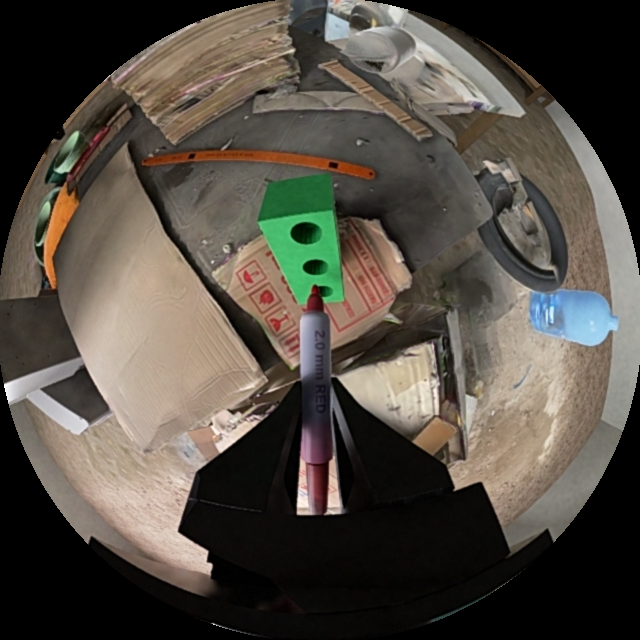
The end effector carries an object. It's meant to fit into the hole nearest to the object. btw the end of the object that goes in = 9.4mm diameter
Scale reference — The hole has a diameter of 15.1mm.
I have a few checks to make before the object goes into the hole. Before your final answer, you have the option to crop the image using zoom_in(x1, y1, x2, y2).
zoom_in(240, 240, 360, 360)
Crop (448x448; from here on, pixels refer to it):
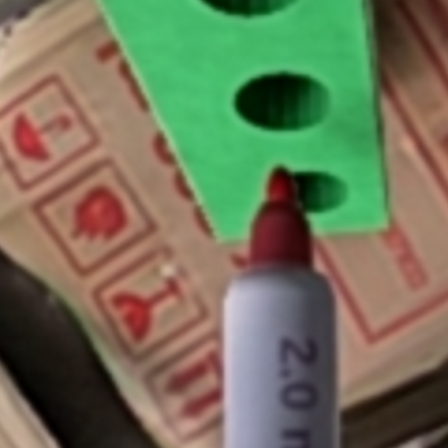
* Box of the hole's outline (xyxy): [233, 72, 333, 131]
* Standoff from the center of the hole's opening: 10.0 mm
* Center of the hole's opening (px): [283, 103]
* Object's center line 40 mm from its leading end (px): [282, 440]
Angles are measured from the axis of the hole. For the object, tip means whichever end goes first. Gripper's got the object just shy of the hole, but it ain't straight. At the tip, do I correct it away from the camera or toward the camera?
Away
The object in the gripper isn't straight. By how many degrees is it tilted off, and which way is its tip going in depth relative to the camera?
15°, tip toward the camera
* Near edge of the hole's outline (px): [283, 71]
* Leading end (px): [280, 165]
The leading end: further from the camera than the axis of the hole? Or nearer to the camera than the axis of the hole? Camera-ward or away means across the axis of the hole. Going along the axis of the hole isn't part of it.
Further
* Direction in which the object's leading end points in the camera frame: [-0.01, -0.99, 0.14]
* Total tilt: 15°
